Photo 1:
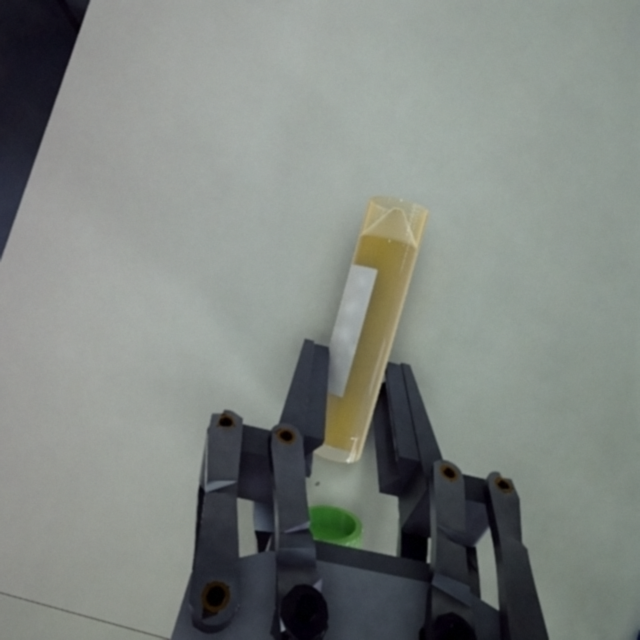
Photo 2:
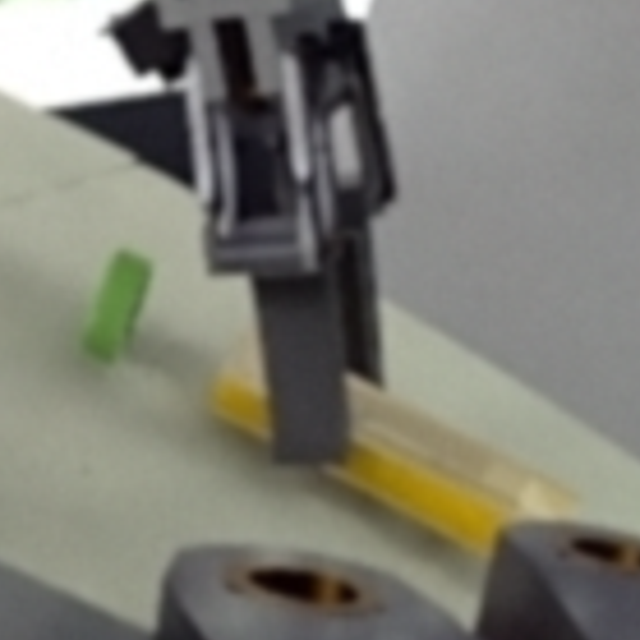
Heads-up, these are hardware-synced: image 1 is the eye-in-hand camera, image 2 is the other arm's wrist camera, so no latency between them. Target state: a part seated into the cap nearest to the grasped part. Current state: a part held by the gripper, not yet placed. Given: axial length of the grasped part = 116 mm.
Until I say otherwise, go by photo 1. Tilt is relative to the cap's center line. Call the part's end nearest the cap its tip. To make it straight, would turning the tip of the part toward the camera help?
Yes

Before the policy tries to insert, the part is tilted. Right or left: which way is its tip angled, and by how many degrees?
Left, 11.4 degrees

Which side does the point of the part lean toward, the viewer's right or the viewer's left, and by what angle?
The viewer's left, 11.4°

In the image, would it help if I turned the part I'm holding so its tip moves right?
Yes

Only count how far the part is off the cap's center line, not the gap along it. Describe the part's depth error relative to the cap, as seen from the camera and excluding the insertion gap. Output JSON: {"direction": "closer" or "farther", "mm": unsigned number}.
{"direction": "farther", "mm": 2}

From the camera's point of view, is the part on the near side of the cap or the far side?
The far side.
